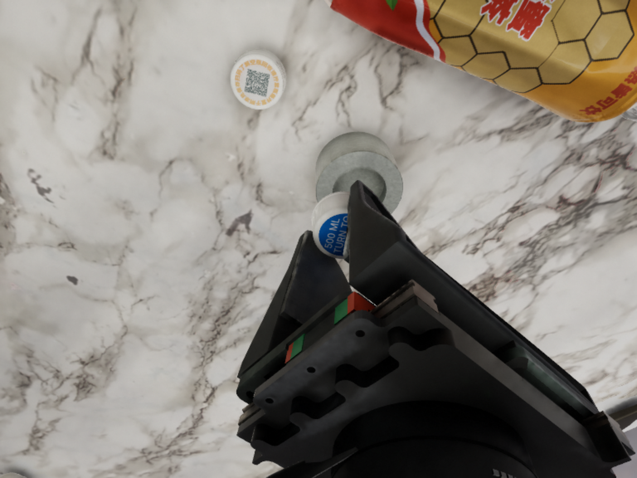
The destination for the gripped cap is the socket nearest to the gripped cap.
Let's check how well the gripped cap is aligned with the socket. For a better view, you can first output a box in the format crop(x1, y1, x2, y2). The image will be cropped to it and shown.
crop(280, 100, 430, 250)
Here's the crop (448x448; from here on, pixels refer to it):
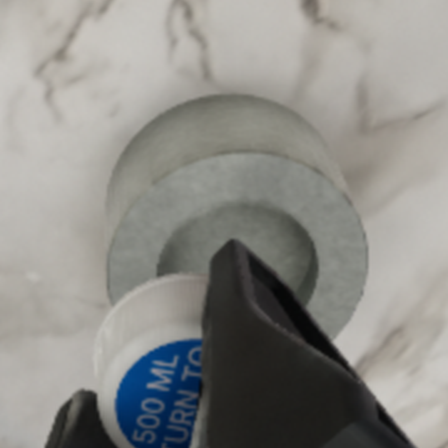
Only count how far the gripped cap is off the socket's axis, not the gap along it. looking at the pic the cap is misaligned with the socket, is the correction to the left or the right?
to the right
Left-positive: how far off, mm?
11 mm
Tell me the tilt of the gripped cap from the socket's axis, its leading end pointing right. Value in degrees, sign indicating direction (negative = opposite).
0
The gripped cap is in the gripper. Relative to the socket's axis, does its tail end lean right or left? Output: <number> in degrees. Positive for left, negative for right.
0
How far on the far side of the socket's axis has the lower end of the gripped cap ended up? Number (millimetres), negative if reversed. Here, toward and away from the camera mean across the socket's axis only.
-9
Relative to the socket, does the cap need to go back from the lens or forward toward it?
Back from the lens, 9 mm.
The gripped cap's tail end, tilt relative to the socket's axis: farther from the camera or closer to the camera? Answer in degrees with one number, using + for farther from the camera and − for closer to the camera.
1
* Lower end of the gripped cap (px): [186, 353]
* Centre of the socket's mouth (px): [237, 275]
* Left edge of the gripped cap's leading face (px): [95, 369]
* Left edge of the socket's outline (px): [157, 289]
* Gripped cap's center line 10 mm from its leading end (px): [190, 387]
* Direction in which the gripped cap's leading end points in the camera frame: [-0.01, -0.58, 0.81]
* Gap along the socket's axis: 41 mm
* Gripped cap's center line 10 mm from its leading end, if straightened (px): [190, 386]
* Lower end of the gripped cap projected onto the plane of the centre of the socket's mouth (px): [173, 244]
